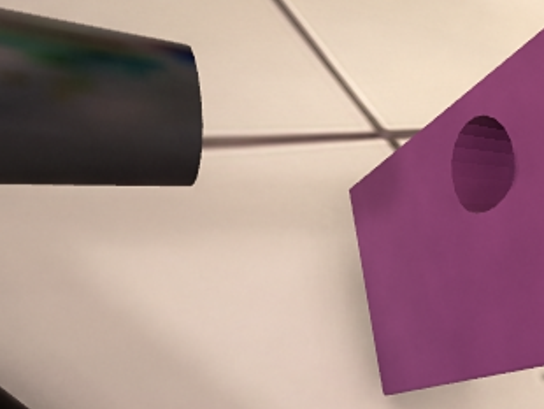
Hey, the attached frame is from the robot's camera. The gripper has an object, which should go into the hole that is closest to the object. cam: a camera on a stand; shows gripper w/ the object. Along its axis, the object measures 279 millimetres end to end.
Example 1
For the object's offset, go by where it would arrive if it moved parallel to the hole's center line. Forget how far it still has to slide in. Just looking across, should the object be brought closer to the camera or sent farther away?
closer
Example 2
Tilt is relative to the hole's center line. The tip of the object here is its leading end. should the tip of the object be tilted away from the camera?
yes
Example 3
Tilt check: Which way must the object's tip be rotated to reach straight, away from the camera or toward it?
The tip must be rotated 2.6° away from the camera.
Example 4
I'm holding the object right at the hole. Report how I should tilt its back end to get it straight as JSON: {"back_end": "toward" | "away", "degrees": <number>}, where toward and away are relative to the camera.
{"back_end": "toward", "degrees": 2.6}
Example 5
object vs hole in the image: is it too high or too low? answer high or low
high
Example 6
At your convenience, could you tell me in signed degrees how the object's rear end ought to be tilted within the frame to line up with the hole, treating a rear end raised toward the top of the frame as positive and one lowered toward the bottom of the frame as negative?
+1.8°
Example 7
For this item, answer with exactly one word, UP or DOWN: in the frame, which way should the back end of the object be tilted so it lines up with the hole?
UP
